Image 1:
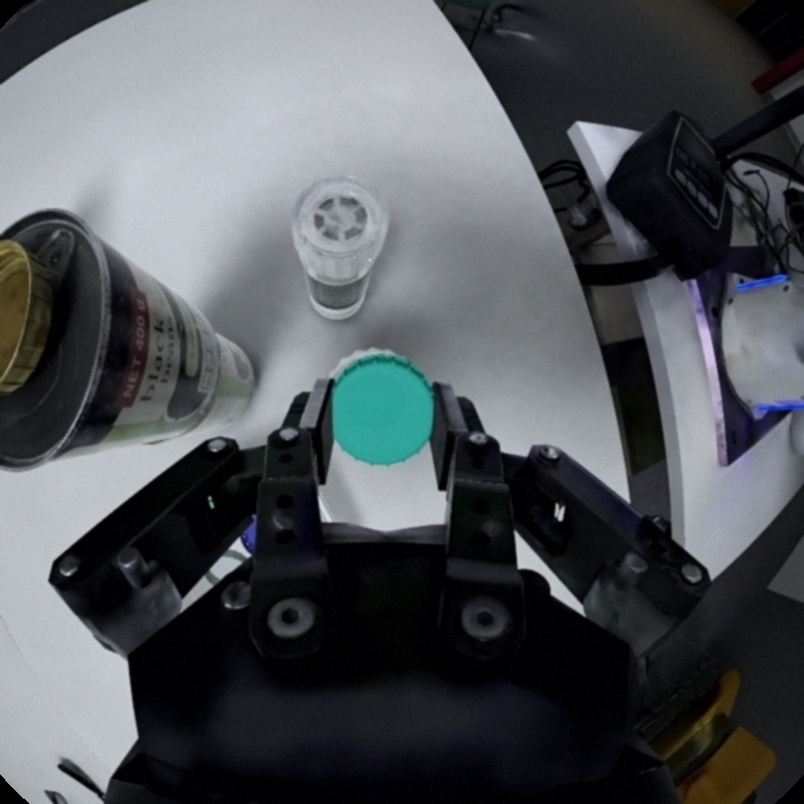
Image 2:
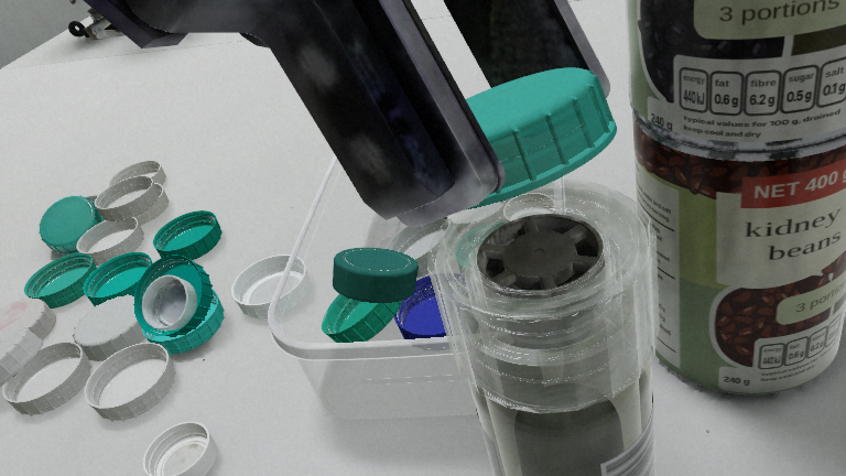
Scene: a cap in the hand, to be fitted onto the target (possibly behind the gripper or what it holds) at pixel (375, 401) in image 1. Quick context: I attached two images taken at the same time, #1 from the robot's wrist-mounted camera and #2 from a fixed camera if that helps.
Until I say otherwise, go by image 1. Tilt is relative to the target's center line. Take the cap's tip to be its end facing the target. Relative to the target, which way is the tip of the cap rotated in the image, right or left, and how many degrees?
Right, 6 degrees
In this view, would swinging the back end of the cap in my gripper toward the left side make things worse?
Yes
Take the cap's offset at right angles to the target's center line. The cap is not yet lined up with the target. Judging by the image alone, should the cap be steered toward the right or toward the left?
Toward the left
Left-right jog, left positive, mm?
0.6 mm
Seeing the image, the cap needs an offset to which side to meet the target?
The left
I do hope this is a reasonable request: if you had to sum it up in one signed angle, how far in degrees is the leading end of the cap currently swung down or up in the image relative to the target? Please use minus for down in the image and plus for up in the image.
+16°
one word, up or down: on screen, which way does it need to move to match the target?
up
